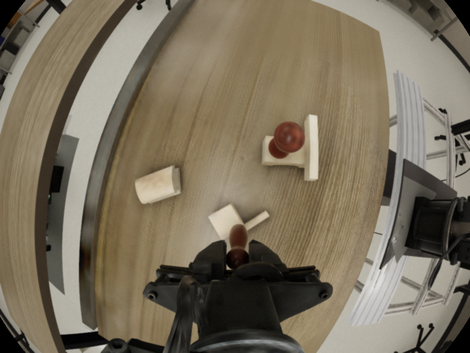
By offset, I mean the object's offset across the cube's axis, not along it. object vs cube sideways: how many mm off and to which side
13.6 mm, right

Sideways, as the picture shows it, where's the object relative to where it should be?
Too far right

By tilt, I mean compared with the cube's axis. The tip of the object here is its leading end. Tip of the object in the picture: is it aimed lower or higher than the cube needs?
higher

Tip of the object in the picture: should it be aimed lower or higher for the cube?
lower

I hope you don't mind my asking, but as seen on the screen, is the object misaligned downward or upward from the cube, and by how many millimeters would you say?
Downward, 8.7 mm

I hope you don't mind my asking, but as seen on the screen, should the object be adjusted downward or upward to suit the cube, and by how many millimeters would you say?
Upward, 8.7 mm
